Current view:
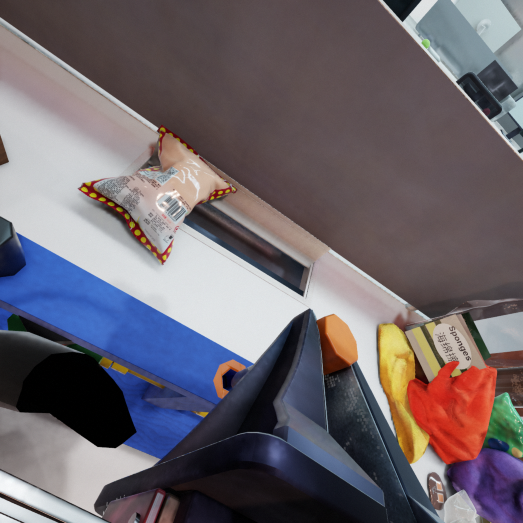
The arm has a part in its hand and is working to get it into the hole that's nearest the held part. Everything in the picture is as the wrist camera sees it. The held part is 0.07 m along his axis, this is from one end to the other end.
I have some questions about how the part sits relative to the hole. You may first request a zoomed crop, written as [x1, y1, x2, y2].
[180, 350, 280, 450]
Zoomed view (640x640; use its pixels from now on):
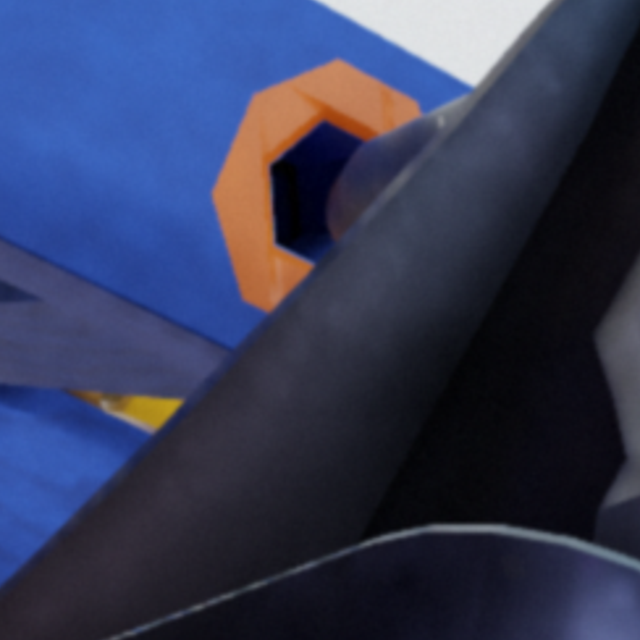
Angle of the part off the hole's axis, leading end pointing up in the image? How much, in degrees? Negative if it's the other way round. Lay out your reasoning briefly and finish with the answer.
Leading end at (355, 215)
10 mm back along its center line: (430, 183)
If it were straight, that would be at (409, 209)
The difference has a component of 23.2 px up in the image
At about 13.63 px/mm, that's 23.2 / 13.63 = 1.7 mm
Its tail end leans asin(1.7 / 10) = 10° that way, so its leading end points down in the image
=> -10
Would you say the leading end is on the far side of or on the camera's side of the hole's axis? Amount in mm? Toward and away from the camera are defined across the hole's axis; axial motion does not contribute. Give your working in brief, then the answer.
Leading end at (355, 215), hole at (334, 196)
Gap along the axis ≈ 13.9 mm
Pushed straight in, it lands at (289, 223)
Its miss has a component of 46.7 px towards the camera
Scale that way ≈ 10.17 px/mm
Offset = 46.7 / 10.17 = 4.6 mm
=> 4.6 mm to the camera's side
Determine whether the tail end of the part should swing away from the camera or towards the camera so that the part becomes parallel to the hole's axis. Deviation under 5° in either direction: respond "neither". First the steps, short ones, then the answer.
Leading end at (355, 215)
10 mm back along its center line: (430, 183)
If it were straight, that would be at (409, 209)
The difference has a component of 25.6 px away from the camera
At about 11.15 px/mm, that's 25.6 / 11.15 = 2.3 mm
Its tail end leans asin(2.3 / 10) = 13° that way, so its leading end points towards the camera
=> towards
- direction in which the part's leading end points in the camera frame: [-0.66, 0.51, 0.55]
